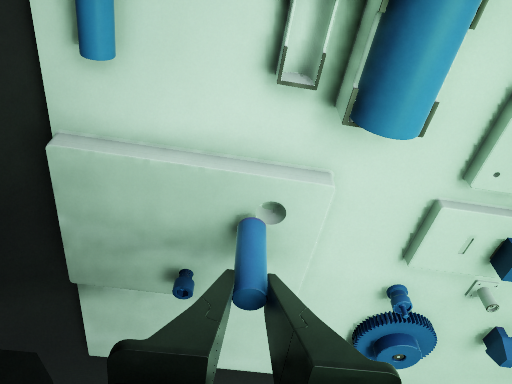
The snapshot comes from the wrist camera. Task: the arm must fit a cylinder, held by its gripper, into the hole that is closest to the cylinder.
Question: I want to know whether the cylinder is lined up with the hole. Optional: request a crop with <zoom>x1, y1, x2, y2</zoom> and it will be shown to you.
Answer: <zoom>170, 180, 330, 340</zoom>
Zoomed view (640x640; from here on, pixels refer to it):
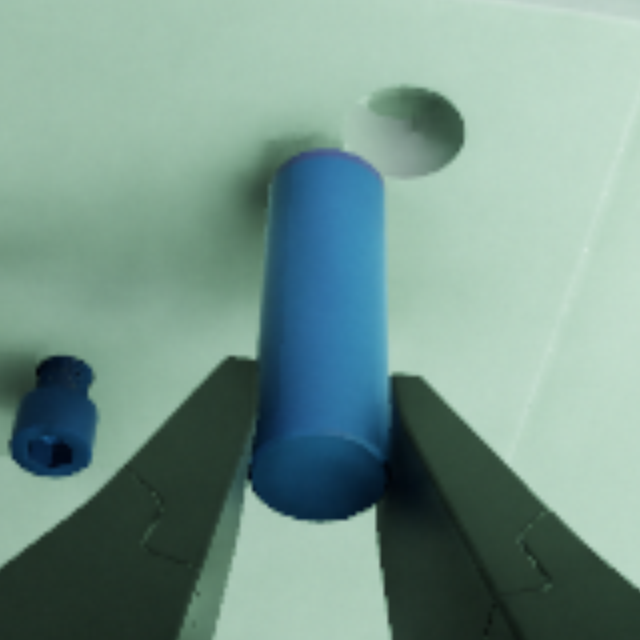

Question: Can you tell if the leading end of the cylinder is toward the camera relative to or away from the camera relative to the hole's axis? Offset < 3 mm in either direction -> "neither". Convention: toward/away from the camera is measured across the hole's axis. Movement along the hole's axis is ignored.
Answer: away

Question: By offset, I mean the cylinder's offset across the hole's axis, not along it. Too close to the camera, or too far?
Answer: Too far.

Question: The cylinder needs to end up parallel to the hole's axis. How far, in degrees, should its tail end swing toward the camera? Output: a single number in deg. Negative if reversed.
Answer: -1.3
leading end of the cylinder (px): (327, 191)
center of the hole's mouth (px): (403, 134)
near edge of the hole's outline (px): (404, 86)
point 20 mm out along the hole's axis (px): (406, 233)
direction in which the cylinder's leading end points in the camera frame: [0.01, -0.58, 0.82]
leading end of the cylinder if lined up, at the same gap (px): (404, 169)
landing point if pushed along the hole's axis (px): (328, 156)
